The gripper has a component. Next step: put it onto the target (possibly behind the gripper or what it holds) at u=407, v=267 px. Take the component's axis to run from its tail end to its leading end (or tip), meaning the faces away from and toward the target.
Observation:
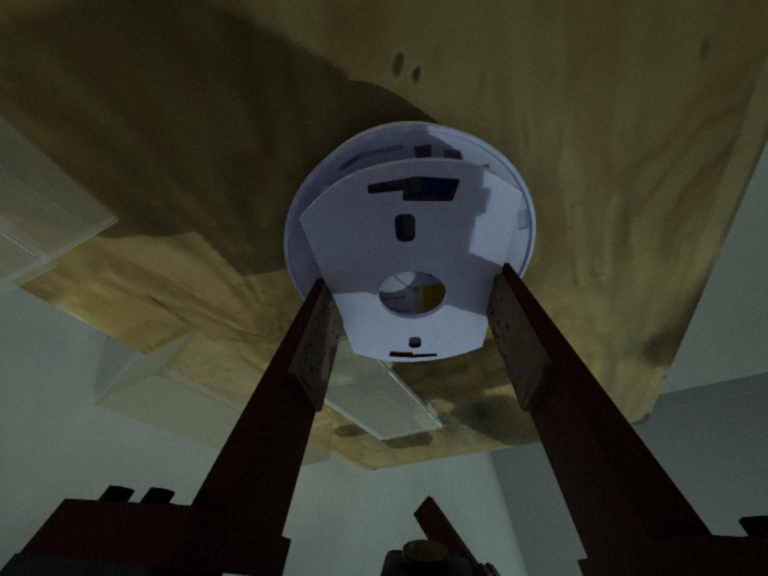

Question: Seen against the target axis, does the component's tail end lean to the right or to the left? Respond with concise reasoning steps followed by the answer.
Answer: Leading end at [410, 293]
10 mm back along its center line: [411, 314]
If it were straight, that would be at [413, 312]
The difference has a component of 2.2 px to the left
At about 2.88 px/mm, that's 2.2 / 2.88 = 0.8 mm
Its tail end leans asin(0.8 / 10) = 5° that way, so its leading end points to the right
Answer: left
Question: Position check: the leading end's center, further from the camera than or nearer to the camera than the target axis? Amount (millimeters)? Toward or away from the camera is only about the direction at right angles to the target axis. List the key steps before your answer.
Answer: Leading end at [410, 293], target at [407, 267]
Gap along the axis ≈ 12.1 mm
Pushed straight on, it lands at [407, 275]
Its miss has a component of 8.0 px further from the camera
Scale that way ≈ 1.97 px/mm
Offset = 8.0 / 1.97 = 4.1 mm
Answer: further, 4.1 mm
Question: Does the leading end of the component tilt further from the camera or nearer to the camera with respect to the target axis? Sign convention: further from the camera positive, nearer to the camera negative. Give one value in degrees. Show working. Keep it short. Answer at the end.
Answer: Leading end at [410, 293]
10 mm back along its center line: [411, 314]
If it were straight, that would be at [413, 312]
The difference has a component of 1.7 px further from the camera
At about 2.03 px/mm, that's 1.7 / 2.03 = 0.8 mm
Its tail end leans asin(0.8 / 10) = 5° that way, so its leading end points nearer to the camera
Answer: -5
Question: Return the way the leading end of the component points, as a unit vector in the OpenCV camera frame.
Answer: [0.05, -0.70, 0.71]
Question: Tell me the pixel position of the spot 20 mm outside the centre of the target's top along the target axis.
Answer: [412, 299]
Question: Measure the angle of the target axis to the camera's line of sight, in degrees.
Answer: 34 deg
